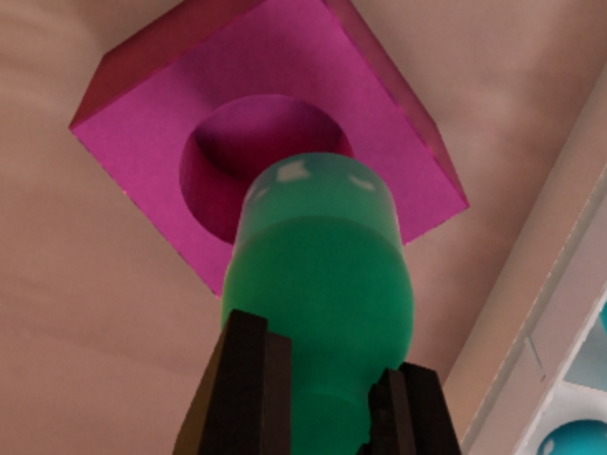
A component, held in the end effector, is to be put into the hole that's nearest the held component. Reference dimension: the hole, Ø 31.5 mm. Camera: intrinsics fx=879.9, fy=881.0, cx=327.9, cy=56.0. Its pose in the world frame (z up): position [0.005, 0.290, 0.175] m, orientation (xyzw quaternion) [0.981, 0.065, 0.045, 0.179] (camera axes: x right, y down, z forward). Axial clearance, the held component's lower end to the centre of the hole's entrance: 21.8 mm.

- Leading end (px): [319, 214]
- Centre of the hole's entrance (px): [268, 175]
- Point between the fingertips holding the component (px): [305, 427]
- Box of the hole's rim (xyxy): [178, 94, 355, 251]
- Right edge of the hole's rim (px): [356, 170]
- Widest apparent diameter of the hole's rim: 177 px
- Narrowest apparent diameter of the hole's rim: 156 px
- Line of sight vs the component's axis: 36°
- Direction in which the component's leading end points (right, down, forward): [0.00, -0.44, 0.90]
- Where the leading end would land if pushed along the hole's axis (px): [312, 149]
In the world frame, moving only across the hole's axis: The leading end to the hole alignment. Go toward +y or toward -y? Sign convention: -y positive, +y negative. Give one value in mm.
5.9
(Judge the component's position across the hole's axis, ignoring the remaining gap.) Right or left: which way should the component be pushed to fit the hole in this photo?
It should be pushed to the left.
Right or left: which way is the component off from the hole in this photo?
It's off to the right.
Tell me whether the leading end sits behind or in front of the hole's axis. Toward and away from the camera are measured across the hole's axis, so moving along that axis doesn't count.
In front
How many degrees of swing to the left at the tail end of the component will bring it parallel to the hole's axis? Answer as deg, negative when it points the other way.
-4
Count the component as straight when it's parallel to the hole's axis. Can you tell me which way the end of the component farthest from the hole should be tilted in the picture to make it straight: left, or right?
Right
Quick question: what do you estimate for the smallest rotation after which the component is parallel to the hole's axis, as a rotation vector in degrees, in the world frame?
[-6, 3, 0]
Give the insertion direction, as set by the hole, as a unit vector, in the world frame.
[0.00, 0.00, -1.00]
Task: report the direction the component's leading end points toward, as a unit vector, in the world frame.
[0.05, 0.10, -0.99]
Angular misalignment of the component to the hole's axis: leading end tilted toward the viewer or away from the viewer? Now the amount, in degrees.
Toward, 5°
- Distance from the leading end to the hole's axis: 9.3 mm
